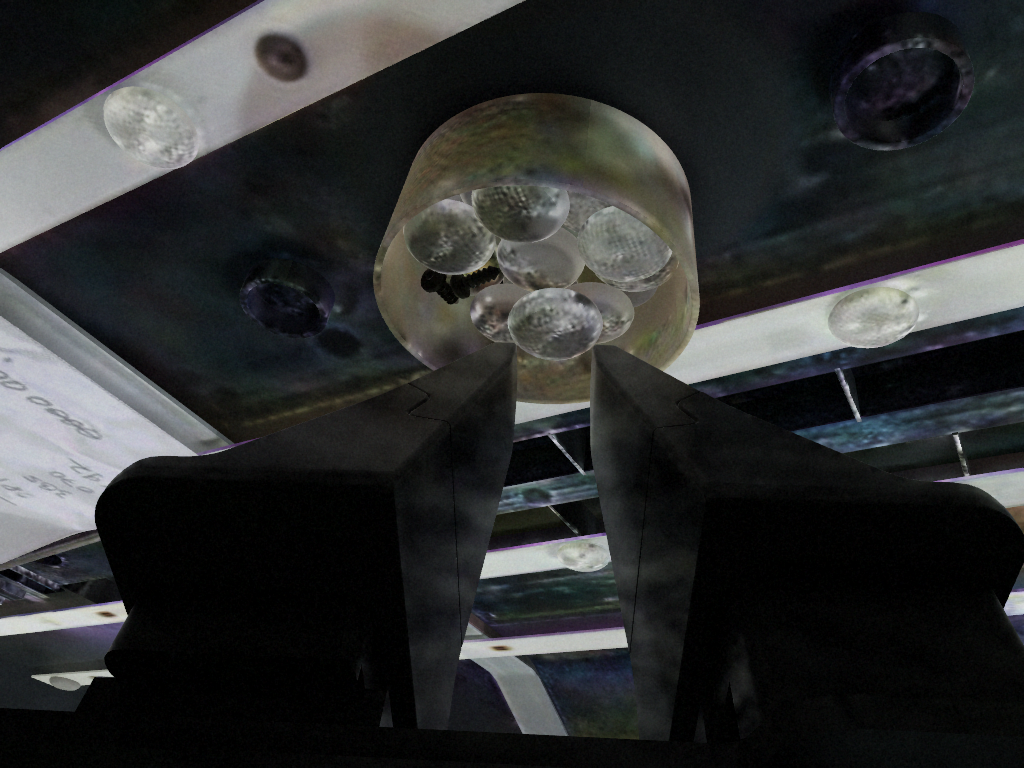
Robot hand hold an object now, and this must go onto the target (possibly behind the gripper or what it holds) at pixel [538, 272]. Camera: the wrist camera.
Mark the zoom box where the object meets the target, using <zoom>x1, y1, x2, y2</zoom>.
<zoom>440, 180, 640, 380</zoom>
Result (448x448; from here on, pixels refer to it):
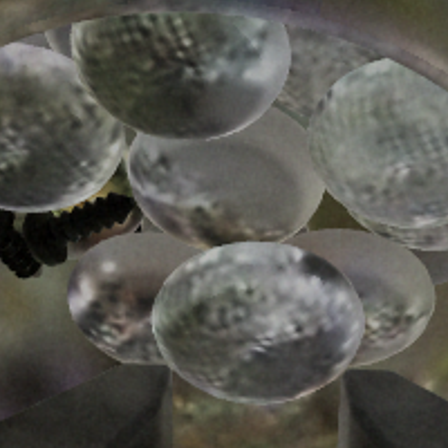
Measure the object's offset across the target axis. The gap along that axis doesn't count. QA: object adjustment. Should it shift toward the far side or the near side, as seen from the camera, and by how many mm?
Far side, 0.7 mm
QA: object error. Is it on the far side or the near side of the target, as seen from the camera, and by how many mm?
Near side, 0.7 mm
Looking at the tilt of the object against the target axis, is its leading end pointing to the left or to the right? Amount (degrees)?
left, 4°
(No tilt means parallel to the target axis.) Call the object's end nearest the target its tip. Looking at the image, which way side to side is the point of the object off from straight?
Left
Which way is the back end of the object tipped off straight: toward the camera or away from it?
The back end is tipped toward the camera.
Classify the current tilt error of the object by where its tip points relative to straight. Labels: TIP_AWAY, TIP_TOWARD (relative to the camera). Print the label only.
TIP_AWAY
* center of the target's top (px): (221,206)
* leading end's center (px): (258,314)
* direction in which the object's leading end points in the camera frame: [0.06, -0.78, 0.63]
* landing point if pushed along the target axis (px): (271,207)
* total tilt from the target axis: 4°
